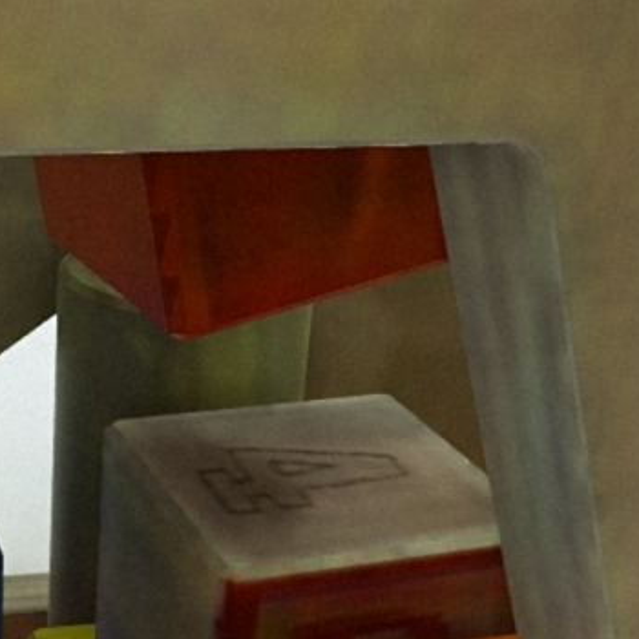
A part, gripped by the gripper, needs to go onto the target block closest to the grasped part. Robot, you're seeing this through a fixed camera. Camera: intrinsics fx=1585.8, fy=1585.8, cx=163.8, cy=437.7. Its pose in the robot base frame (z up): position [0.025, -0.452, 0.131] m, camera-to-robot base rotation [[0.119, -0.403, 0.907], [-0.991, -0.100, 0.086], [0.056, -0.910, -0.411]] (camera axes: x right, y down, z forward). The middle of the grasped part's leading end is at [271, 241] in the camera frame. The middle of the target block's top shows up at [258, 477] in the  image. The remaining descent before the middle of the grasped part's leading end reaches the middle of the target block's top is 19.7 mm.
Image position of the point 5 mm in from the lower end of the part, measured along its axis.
[263, 181]
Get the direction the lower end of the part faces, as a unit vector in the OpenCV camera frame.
[0.14, 0.88, 0.45]
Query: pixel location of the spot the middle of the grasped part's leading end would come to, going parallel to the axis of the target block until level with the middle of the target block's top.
[251, 462]
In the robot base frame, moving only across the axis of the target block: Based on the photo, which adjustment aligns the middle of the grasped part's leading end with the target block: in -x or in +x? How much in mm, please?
2.8 mm -x
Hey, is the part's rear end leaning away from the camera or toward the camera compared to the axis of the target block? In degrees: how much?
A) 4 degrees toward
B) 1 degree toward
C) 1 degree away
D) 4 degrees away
A
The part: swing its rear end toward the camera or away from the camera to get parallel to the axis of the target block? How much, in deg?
4 degrees away
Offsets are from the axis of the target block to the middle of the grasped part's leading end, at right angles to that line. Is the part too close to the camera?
No.
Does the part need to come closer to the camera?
Yes.
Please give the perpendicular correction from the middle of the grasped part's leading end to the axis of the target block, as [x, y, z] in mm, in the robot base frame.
[-2.8, -0.8, 0.0]
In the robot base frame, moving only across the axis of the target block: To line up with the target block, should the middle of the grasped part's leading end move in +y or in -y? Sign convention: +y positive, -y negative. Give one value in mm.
-0.8
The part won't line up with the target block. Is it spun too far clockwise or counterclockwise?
It's spun 2° too far counterclockwise.
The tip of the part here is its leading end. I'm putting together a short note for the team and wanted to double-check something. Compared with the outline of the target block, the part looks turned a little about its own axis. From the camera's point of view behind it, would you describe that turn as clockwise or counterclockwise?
Counterclockwise
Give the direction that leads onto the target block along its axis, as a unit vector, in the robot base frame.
[0.00, 0.00, -1.00]
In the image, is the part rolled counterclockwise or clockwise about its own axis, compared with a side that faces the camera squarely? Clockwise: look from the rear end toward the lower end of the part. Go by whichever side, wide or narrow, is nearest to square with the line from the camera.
Counterclockwise
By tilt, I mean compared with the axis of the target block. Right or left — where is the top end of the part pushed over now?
It is pushed over to the left.
